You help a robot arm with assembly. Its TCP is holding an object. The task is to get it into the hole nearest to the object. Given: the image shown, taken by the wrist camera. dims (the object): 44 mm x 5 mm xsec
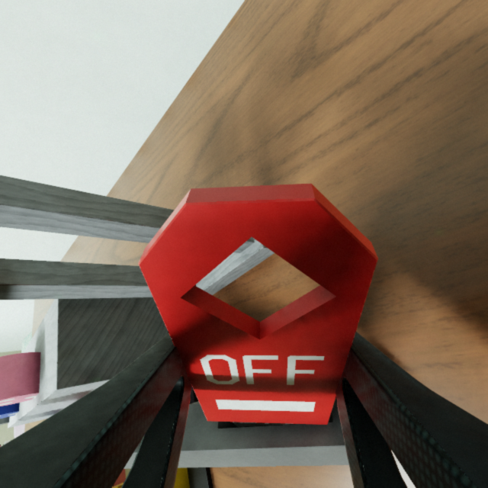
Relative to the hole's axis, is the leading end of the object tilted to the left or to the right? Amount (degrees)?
16 deg left
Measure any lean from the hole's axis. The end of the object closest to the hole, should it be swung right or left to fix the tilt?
It should be swung right.
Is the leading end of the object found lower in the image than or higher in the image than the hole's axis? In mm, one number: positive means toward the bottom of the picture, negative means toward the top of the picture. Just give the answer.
2
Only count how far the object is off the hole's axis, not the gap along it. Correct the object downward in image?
No
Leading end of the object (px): (266, 415)
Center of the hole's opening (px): (272, 415)
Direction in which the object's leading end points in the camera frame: [0.08, 0.76, 0.65]
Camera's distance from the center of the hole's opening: 13.3 cm
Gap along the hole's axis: 7 mm
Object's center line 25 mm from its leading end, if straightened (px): (242, 386)
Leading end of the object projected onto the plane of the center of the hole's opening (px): (271, 422)
